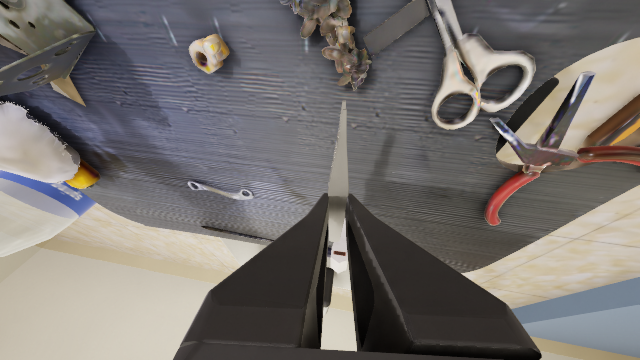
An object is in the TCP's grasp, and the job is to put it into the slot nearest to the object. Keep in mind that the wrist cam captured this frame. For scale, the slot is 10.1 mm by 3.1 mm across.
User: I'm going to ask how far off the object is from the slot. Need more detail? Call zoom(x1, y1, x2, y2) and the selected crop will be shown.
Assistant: zoom(280, 200, 380, 300)
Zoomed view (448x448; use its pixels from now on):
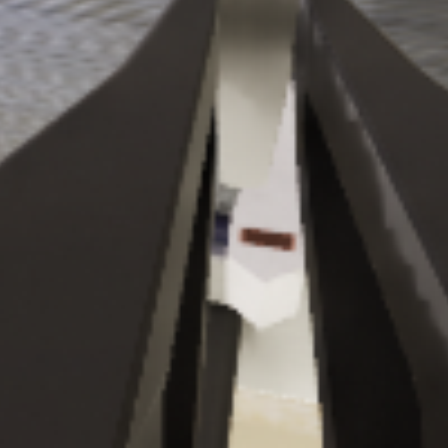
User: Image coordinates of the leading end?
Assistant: [244, 182]
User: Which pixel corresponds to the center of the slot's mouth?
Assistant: [267, 238]
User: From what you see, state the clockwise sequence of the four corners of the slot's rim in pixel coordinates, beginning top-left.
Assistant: [244, 227], [293, 235], [292, 250], [242, 242]
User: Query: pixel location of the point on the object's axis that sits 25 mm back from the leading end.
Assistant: [248, 121]
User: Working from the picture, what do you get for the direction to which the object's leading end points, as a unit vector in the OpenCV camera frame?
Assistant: [0.03, 0.62, 0.78]
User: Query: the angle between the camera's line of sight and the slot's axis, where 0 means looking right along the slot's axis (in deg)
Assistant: 22.8
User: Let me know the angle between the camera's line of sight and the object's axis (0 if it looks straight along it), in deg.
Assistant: 20.9
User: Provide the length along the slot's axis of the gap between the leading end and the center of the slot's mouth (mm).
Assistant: 29.9
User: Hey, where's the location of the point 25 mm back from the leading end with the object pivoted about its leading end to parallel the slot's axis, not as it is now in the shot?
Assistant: [247, 108]
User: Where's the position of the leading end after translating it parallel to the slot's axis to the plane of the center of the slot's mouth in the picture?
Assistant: [241, 250]
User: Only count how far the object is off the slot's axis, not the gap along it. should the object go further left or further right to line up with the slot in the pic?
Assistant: further right
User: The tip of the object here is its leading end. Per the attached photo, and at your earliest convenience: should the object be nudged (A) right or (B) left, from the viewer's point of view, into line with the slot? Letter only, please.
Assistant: A
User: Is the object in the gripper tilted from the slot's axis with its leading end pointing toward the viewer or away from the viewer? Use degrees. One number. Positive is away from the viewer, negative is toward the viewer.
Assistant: 5.1
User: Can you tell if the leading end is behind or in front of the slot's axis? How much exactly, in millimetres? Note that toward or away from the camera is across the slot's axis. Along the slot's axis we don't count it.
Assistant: 3.0 mm in front
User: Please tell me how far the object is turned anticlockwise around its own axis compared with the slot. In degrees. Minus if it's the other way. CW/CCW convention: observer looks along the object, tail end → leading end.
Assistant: 6.9
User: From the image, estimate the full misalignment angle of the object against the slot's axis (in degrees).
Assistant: 5.2
